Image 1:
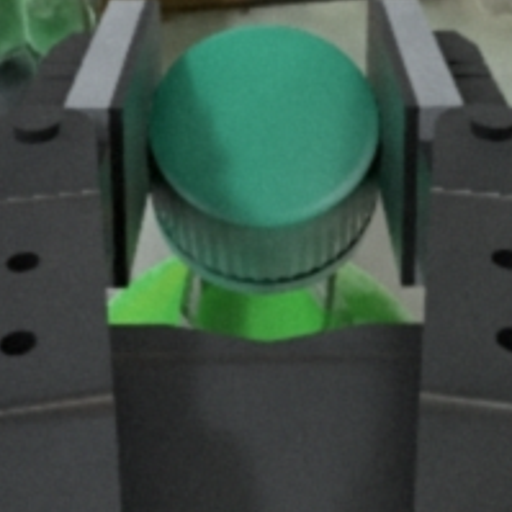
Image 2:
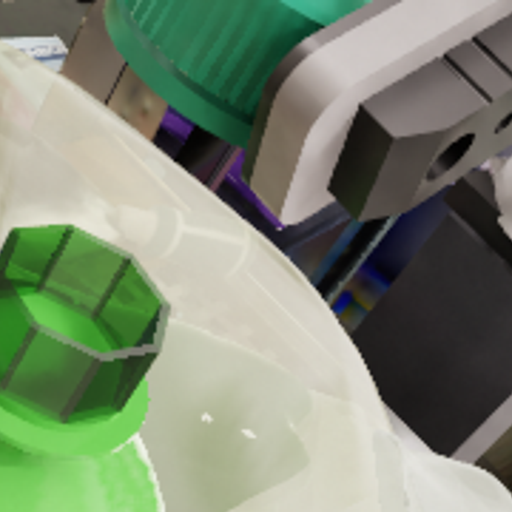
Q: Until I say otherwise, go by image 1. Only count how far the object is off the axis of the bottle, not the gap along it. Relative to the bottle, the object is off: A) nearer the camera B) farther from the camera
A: A
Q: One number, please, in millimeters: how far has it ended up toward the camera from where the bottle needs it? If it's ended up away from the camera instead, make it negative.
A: +3 mm
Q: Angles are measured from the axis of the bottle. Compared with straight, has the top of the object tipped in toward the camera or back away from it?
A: It has tipped 2 degrees in toward the camera.
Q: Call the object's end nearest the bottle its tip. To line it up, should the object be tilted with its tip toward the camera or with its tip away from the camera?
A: Tilt it 2° with its tip toward the camera.
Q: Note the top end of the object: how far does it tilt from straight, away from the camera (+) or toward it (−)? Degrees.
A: -2°
